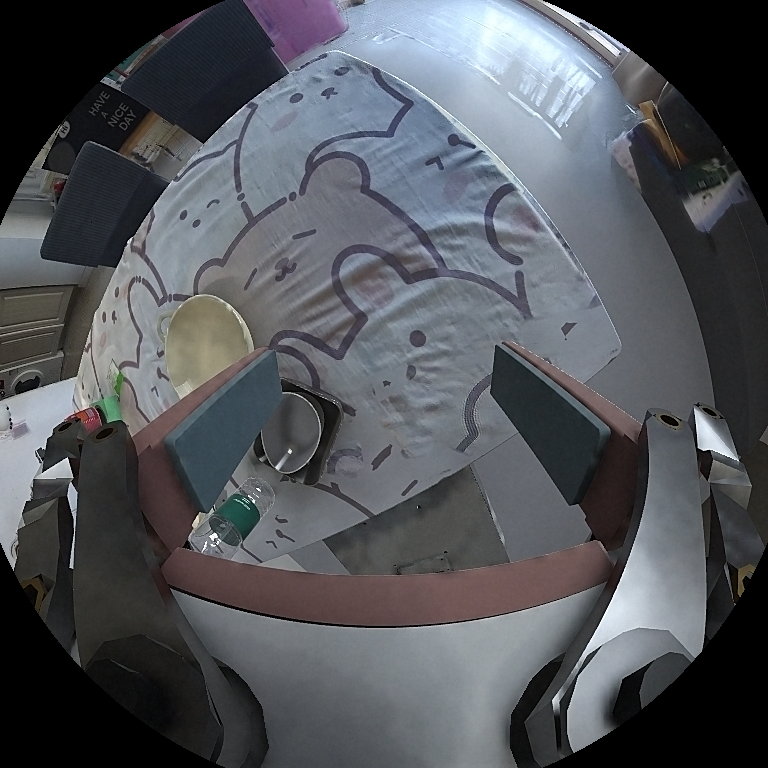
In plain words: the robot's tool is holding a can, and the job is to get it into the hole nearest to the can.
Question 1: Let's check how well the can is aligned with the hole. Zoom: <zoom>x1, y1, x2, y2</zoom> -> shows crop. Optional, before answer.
<zoom>30, 370, 130, 470</zoom>
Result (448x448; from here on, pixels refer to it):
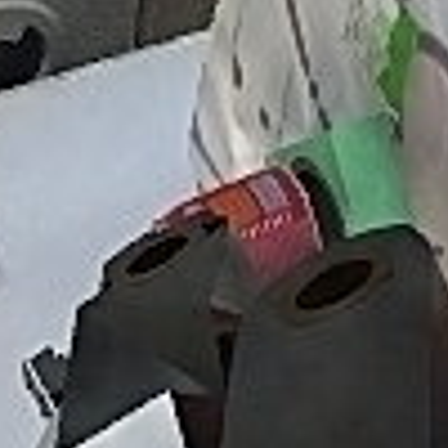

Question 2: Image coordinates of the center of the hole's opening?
(319, 228)

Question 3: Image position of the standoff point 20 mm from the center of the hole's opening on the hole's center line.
(292, 239)

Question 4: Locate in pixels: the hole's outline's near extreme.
(338, 220)

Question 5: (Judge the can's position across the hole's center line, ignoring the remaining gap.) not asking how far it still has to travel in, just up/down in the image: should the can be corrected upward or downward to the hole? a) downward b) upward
a

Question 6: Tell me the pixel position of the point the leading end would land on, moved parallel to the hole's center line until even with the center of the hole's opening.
(311, 213)

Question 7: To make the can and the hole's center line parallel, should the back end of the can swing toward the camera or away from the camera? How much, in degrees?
Away, 1°

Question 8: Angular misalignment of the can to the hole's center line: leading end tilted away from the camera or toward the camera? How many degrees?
Away, 1°

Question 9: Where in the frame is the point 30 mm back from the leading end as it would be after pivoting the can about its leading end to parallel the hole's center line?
(253, 237)

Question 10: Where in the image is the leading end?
(294, 219)

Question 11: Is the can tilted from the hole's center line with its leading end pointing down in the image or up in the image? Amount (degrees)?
Up, 2°

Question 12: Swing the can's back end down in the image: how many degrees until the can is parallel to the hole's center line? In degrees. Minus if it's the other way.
-2

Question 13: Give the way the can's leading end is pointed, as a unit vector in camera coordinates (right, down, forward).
[0.12, -0.25, 0.96]
